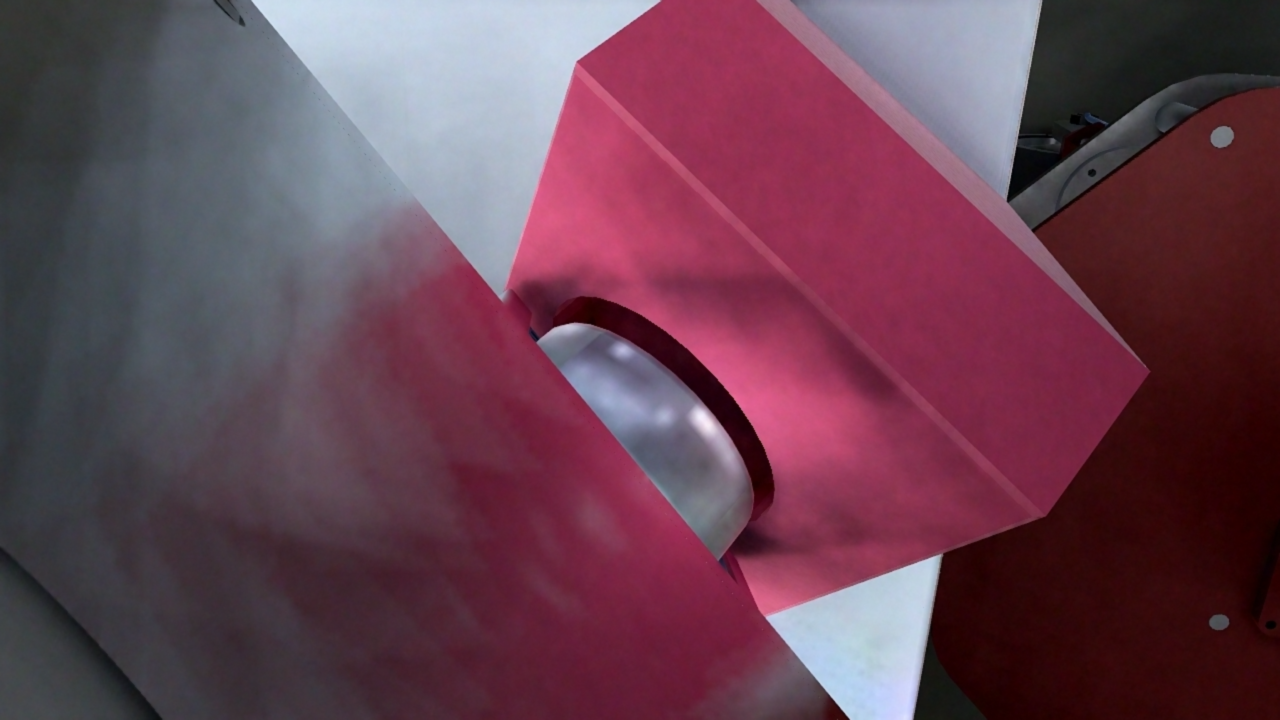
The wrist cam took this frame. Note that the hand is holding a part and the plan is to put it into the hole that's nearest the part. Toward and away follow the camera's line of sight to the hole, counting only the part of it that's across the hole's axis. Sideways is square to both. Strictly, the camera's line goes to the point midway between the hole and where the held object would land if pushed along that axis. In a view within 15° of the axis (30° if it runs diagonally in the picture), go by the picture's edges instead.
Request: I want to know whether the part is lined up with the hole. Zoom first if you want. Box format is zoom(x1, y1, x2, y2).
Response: zoom(460, 170, 900, 610)
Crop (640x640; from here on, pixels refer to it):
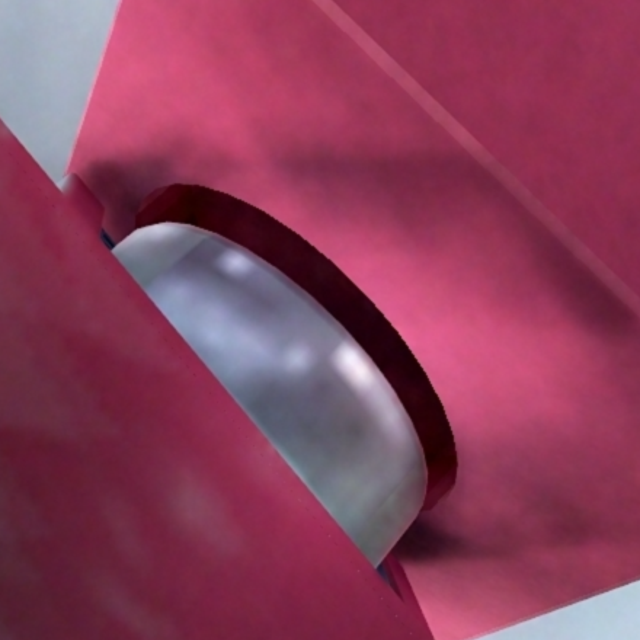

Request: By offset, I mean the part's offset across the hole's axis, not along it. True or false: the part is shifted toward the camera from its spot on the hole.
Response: False

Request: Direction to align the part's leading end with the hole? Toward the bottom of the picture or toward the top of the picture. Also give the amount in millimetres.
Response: Up, 0.4 mm

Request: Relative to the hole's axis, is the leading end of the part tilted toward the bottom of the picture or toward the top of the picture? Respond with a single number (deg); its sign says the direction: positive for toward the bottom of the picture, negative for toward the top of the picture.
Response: -1

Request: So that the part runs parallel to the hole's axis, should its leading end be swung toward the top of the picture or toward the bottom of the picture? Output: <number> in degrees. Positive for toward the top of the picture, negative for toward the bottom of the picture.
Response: -1
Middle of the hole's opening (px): (287, 354)
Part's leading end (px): (275, 371)
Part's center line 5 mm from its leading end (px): (246, 400)
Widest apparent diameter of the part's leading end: 393 px
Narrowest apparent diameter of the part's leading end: 155 px
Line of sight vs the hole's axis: 66 degrees
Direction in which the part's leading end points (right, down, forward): [0.65, -0.63, 0.42]
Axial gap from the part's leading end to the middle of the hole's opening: 1.1 mm
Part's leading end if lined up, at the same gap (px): (280, 361)
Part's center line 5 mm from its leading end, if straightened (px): (245, 400)
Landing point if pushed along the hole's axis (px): (281, 364)
